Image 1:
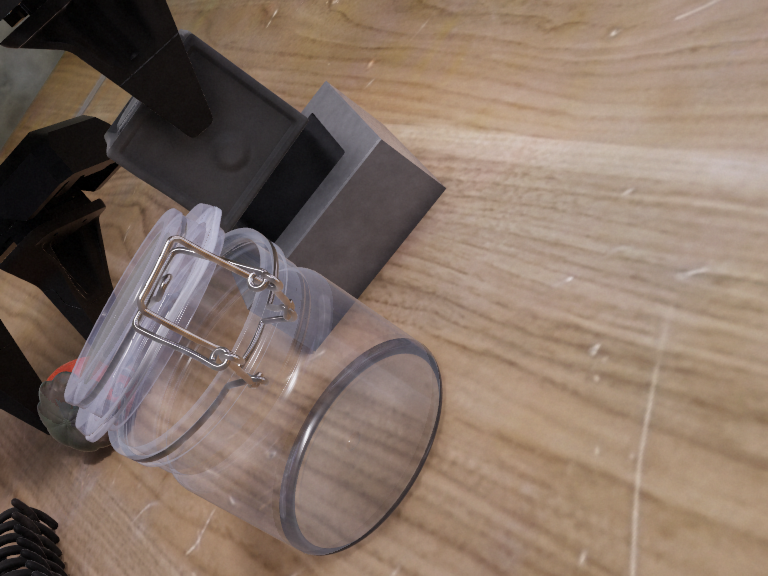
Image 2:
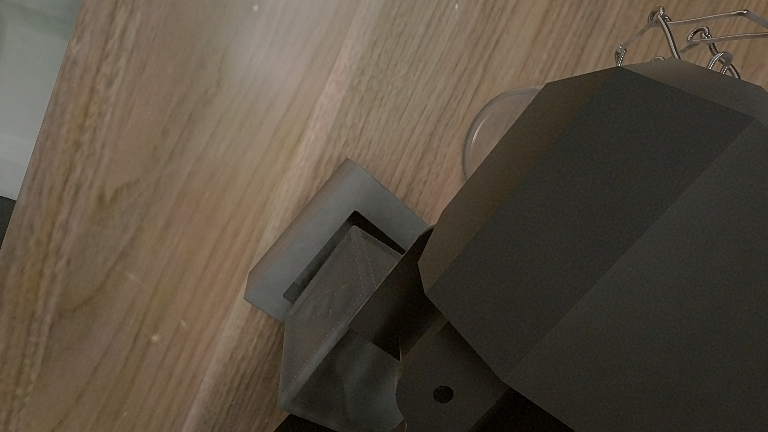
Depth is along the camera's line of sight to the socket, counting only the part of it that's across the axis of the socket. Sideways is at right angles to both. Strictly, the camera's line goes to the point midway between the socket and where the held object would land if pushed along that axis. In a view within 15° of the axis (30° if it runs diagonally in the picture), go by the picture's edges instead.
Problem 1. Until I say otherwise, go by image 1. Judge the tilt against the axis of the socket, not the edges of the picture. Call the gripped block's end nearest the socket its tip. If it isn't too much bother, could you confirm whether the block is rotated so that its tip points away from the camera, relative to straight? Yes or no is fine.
No
